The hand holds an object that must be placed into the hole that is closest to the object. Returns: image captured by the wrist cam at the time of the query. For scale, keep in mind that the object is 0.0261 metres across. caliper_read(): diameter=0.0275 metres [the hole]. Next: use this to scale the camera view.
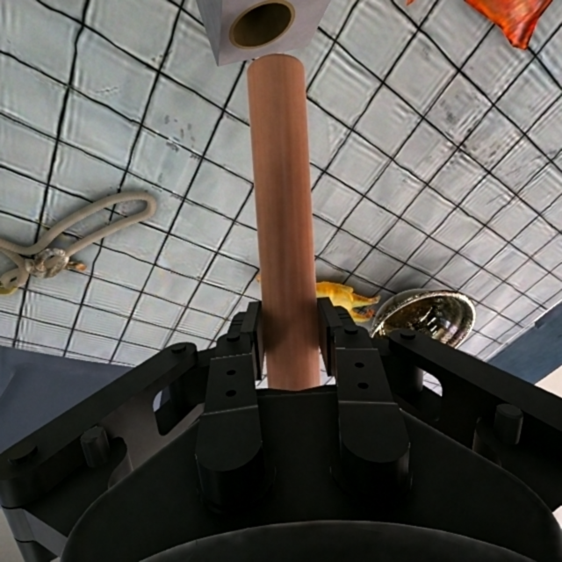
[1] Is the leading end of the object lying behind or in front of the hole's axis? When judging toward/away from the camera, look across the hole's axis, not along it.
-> In front

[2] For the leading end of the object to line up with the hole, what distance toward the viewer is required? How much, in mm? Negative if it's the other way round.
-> -3.8

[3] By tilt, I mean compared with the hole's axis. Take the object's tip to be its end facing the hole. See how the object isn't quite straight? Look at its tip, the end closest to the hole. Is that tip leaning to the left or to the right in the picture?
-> Right

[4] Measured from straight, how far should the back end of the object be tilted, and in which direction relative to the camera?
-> 6.7°, away from the camera
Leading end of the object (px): [275, 70]
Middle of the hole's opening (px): [262, 26]
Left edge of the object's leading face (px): [247, 74]
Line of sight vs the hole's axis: 61.8°
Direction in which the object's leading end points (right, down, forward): [-0.06, -0.99, -0.09]
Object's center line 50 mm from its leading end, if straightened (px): [308, 180]
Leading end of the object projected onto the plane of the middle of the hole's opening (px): [260, 21]
